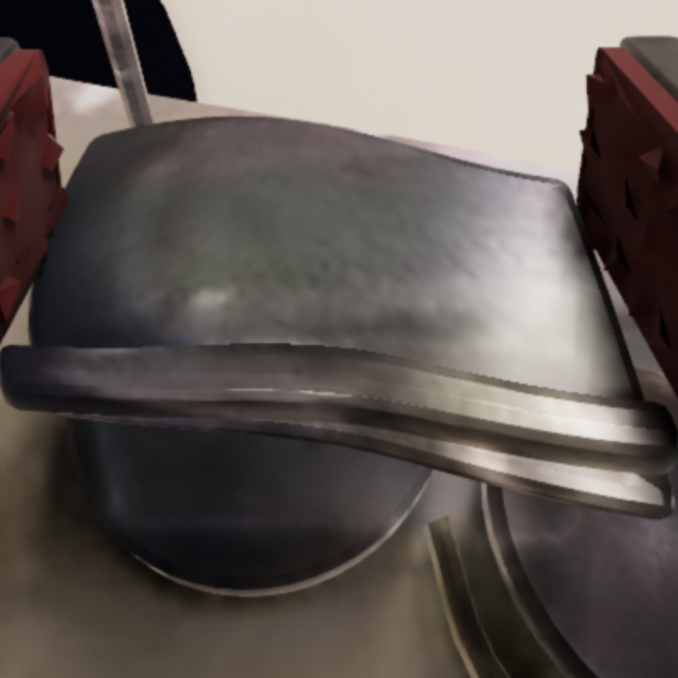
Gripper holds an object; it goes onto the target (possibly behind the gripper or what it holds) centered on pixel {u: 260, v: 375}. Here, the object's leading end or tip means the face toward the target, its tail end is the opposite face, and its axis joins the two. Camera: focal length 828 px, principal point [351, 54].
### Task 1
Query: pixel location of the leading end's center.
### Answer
[333, 273]
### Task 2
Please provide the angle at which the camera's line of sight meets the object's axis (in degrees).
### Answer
36 degrees
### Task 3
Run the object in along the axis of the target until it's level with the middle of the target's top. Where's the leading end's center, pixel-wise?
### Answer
[333, 375]
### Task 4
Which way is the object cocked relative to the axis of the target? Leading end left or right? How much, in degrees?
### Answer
Left, 2 degrees
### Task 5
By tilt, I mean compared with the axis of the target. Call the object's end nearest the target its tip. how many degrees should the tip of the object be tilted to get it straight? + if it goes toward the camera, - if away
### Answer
-12°
